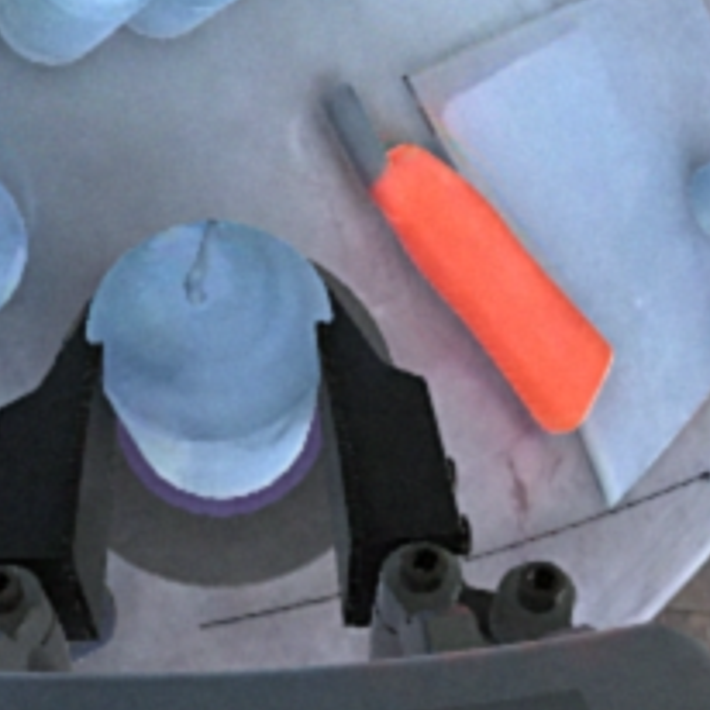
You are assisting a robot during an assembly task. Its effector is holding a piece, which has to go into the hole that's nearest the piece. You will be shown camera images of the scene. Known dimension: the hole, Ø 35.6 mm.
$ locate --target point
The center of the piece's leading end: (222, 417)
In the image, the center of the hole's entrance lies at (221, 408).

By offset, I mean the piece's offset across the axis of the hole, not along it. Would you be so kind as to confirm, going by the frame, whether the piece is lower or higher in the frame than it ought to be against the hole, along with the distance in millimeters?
Lower, 3 mm

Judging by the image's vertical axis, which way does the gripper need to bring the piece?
Up

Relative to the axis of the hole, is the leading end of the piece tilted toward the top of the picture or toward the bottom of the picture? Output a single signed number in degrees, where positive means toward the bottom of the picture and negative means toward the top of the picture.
14
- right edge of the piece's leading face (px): (308, 413)
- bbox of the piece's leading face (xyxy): [137, 340, 308, 500]

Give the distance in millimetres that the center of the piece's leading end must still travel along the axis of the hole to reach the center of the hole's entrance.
Can't tell exactly when looking along the axis: about 0 to 13 mm. A look from the side would help.
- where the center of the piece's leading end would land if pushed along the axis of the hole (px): (224, 421)
